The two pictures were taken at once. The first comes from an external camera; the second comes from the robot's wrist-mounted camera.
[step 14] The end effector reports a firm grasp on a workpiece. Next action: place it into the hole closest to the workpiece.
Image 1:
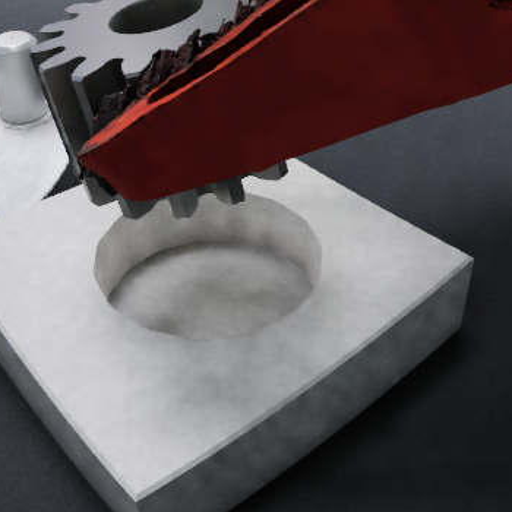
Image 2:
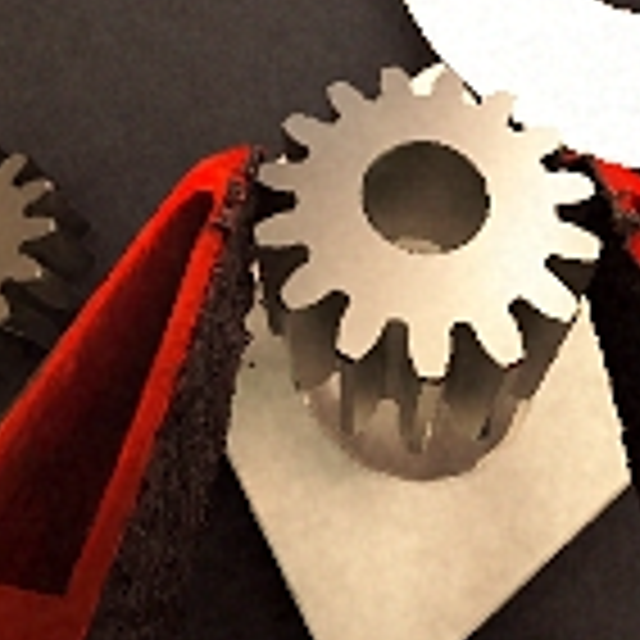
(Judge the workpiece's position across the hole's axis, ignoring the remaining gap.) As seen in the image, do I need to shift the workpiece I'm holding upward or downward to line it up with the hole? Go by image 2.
downward
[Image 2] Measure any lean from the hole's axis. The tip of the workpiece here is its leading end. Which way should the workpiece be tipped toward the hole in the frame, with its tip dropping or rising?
rising
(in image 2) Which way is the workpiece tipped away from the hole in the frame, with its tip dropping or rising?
dropping
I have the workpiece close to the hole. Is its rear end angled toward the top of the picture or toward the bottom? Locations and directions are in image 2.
Top
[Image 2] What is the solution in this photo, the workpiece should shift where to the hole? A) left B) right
B
